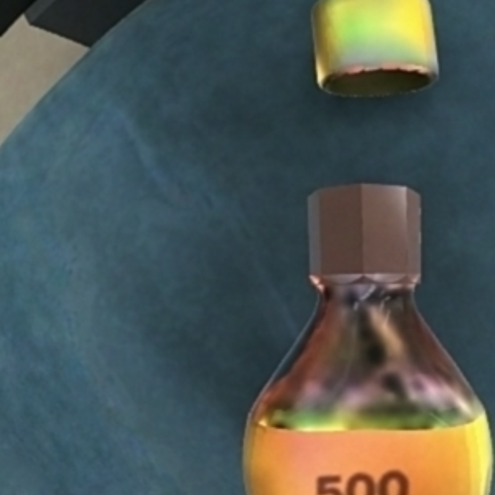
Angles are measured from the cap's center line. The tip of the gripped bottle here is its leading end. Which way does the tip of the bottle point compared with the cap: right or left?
Right

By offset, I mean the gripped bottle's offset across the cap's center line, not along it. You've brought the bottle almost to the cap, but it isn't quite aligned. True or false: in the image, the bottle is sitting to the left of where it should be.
True

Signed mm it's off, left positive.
7 mm

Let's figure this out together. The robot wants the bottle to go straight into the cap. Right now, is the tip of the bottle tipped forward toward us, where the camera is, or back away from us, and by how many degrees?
Back away from us, 9 degrees.

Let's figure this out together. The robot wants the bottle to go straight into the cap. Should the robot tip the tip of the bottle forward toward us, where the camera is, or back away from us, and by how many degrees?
Forward toward us, 9 degrees.

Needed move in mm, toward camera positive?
-16 mm

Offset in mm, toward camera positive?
16 mm

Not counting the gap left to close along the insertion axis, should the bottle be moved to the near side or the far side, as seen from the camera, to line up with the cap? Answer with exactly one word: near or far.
far
